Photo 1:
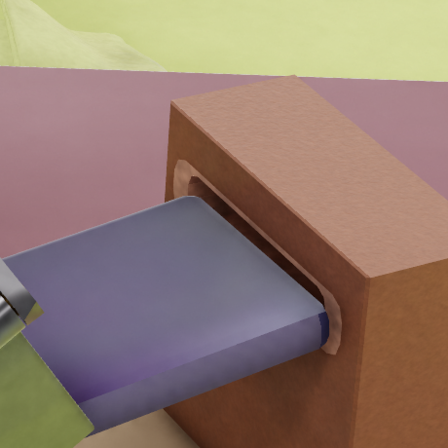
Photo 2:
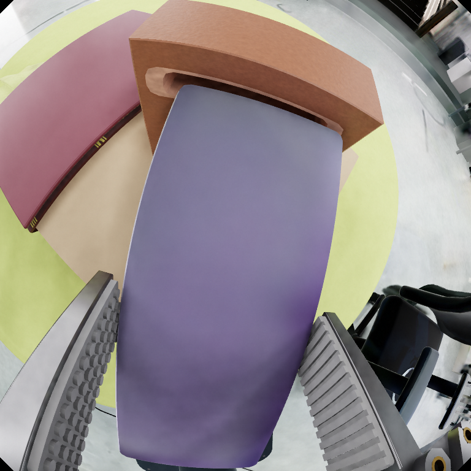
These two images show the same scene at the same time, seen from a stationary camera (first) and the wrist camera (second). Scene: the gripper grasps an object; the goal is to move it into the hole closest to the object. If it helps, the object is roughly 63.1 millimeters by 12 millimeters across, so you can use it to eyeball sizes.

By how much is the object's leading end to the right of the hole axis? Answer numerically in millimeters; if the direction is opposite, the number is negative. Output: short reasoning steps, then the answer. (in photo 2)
Leading end at (265, 109), hole at (246, 102)
Gap along the axis ≈ 1.3 mm
Pushed straight in, it lands at (266, 106)
Its miss has a component of 19.8 px to the right
Scale that way ≈ 2.74 px/mm
Offset = 19.8 / 2.74 = 7.2 mm
Answer: 7.2

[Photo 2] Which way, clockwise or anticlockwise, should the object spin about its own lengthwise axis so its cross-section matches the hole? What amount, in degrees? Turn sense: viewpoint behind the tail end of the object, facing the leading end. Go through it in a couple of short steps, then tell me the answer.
Across its leading end, its midline runs from (184, 88) to (336, 137)
Matched to the hole, that would run from (184, 87) to (335, 137)
So it's rolled about 1° anticlockwise
Answer: clockwise, 1°

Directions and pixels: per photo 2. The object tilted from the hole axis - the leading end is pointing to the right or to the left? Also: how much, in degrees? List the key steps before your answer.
Leading end at (265, 109)
50 mm back along its center line: (236, 245)
If it were straight, that would be at (239, 244)
The difference has a component of 1.4 px to the left
At about 3.39 px/mm, that's 1.4 / 3.39 = 0.4 mm
Its tail end leans asin(0.4 / 50) = 0° that way
Answer: 0°

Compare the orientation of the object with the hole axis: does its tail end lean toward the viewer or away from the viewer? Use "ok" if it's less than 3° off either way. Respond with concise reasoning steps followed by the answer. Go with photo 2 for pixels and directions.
If it were straight, the object would be seen about 47° from end-on
It's seen about 53° from end-on
Its tail end leans 53 - 47 = 6° away from the viewer, so its leading end points toward the viewer
Answer: away

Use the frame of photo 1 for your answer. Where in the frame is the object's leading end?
(264, 264)

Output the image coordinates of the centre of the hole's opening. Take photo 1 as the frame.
(253, 253)

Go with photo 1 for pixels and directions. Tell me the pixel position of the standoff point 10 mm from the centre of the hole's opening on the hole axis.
(217, 262)

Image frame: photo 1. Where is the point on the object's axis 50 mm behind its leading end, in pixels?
(76, 332)

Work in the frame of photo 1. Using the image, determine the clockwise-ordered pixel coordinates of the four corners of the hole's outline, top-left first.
(189, 169), (327, 295), (322, 343), (186, 215)

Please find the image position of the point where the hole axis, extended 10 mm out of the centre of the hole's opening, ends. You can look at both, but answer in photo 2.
(241, 122)

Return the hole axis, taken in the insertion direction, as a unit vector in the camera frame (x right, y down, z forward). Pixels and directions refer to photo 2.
[0.20, -0.97, 0.17]

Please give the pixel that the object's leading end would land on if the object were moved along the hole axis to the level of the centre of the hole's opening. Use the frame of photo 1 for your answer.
(269, 263)
